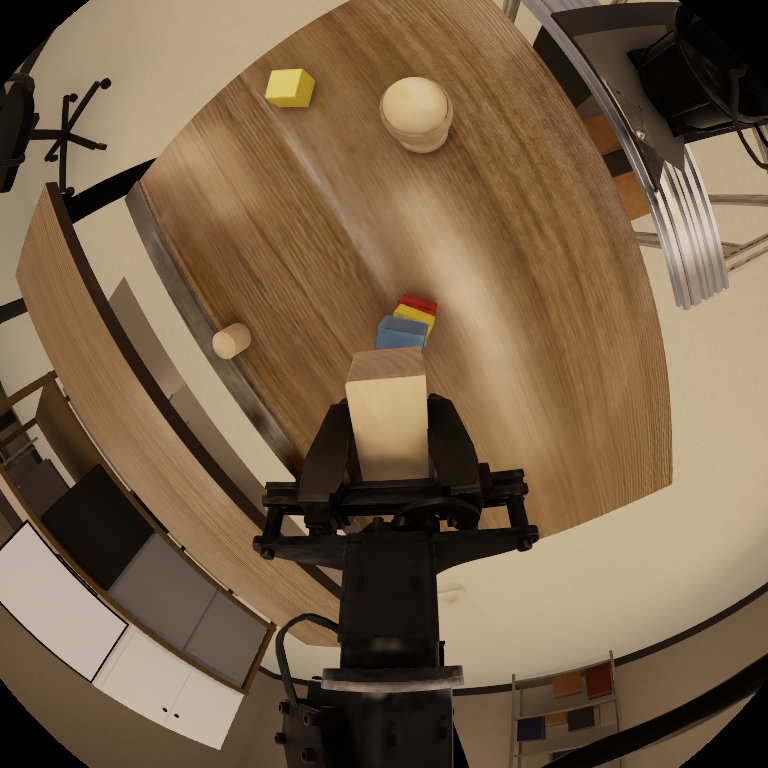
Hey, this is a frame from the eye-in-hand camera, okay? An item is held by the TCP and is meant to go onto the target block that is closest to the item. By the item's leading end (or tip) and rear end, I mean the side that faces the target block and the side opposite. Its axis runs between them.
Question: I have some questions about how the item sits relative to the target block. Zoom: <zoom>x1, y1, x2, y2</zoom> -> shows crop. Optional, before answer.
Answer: <zoom>220, 250, 500, 530</zoom>
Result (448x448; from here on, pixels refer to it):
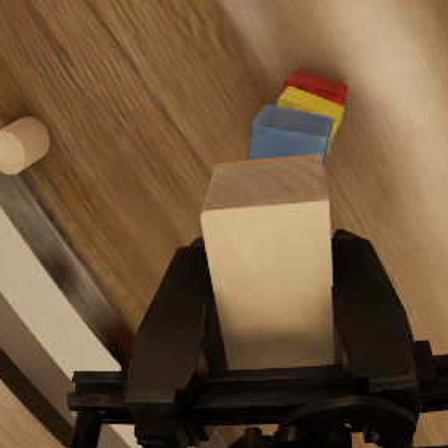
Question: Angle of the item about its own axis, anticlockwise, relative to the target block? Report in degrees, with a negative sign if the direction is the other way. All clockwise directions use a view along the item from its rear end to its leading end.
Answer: 13.8
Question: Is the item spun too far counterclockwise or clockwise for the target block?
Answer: Counterclockwise
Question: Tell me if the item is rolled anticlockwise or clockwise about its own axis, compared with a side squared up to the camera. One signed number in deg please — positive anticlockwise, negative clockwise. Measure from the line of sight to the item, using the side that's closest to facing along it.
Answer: 7.1
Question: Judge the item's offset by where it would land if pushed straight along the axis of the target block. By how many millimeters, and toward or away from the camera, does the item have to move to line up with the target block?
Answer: 11 mm away from the camera.
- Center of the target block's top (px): [278, 200]
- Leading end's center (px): [277, 253]
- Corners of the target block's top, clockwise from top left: [251, 121], [330, 137], [303, 271], [232, 256]
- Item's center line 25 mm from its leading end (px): [274, 304]
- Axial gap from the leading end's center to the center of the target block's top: 57 mm
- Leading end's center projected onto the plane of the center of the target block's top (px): [300, 181]
